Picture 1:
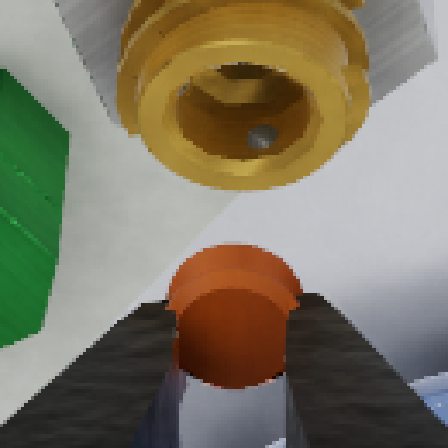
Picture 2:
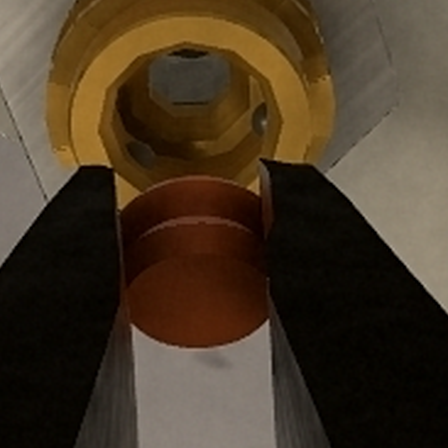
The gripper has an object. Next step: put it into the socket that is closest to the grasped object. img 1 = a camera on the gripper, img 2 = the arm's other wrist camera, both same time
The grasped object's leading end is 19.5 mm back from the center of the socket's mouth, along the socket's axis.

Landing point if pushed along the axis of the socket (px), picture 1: (239, 134)
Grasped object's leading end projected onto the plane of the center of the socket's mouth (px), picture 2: (192, 104)

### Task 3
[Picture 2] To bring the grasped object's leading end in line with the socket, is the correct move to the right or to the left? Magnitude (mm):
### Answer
0.2 mm left
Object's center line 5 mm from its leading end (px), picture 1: (234, 326)

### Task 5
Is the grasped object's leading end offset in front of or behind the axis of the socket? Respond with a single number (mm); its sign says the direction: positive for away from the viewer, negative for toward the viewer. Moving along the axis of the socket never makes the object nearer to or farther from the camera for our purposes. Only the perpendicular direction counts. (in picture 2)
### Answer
-2.0

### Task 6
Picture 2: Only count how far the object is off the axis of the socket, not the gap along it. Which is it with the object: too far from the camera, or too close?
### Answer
Too close to the camera, 2.0 mm.
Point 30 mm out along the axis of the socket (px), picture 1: (236, 377)
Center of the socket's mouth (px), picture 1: (242, 119)
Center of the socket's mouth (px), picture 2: (190, 126)

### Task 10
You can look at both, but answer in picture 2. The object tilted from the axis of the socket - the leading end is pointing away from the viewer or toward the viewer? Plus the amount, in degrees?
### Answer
18° toward

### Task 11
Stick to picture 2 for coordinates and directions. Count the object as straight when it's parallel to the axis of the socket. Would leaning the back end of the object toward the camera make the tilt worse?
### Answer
No
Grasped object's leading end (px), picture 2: (196, 224)

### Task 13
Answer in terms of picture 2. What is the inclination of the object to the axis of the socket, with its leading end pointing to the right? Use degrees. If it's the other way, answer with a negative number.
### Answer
-1
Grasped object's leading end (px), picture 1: (235, 295)
